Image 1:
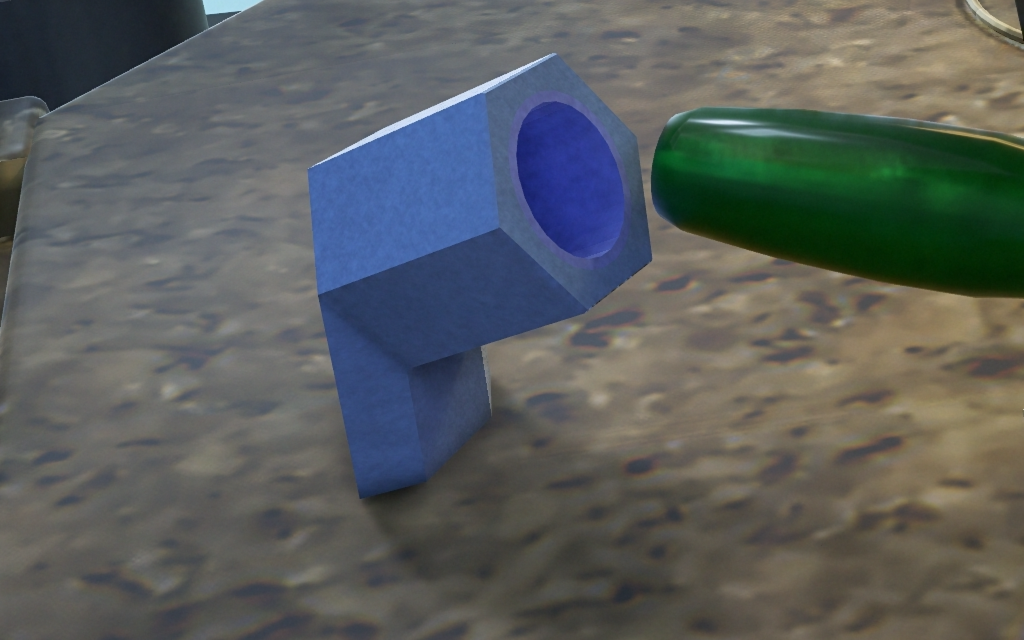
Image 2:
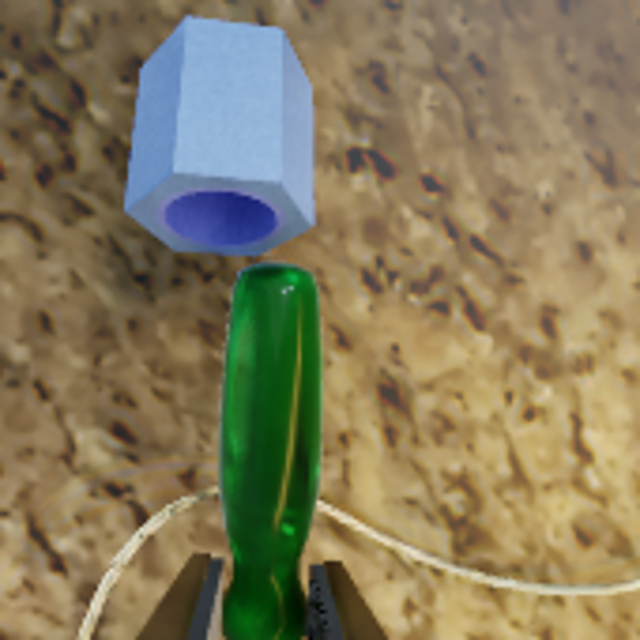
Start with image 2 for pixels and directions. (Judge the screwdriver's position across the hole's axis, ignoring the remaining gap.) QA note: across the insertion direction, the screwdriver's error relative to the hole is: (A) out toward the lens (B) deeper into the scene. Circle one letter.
B

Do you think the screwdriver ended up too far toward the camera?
No

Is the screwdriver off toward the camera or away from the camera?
away from the camera

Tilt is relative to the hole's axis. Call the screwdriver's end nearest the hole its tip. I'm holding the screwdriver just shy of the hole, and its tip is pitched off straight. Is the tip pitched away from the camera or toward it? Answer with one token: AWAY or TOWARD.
TOWARD

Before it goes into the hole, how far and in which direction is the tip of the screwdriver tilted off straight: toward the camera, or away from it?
27° toward the camera

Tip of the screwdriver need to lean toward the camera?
No

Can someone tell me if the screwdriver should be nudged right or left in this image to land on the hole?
It should be nudged left.
